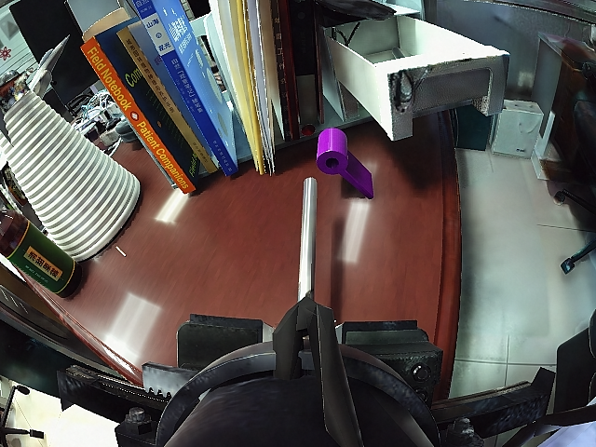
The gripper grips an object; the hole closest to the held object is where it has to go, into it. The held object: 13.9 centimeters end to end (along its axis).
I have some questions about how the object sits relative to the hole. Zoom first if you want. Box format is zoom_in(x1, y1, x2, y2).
zoom_in(250, 130, 350, 230)
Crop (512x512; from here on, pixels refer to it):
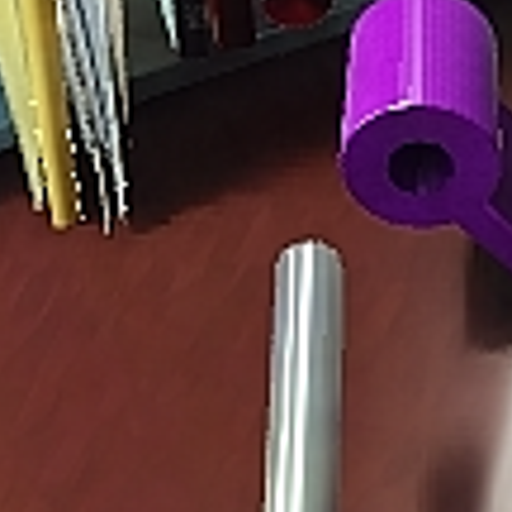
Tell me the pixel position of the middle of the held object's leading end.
(310, 254)
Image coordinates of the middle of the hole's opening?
(420, 168)
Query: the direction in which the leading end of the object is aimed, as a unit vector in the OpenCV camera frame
[0.05, -0.85, 0.53]
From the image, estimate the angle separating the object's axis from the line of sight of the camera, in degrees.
49.4
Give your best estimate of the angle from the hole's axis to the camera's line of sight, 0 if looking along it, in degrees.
39.8
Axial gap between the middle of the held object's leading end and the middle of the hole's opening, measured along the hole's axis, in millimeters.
22.6 mm
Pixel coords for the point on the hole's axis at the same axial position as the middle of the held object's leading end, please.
(417, 265)
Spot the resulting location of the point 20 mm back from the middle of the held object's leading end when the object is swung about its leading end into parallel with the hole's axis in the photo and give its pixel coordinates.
(299, 352)
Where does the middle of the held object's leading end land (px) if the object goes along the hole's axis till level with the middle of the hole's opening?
(320, 159)
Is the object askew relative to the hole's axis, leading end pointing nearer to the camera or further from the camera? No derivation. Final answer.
Nearer
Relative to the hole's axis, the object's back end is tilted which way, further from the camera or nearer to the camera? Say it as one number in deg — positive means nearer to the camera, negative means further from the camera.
-6.0
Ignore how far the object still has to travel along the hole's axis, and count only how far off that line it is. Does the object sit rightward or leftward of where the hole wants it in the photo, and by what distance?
Leftward, 16.3 mm
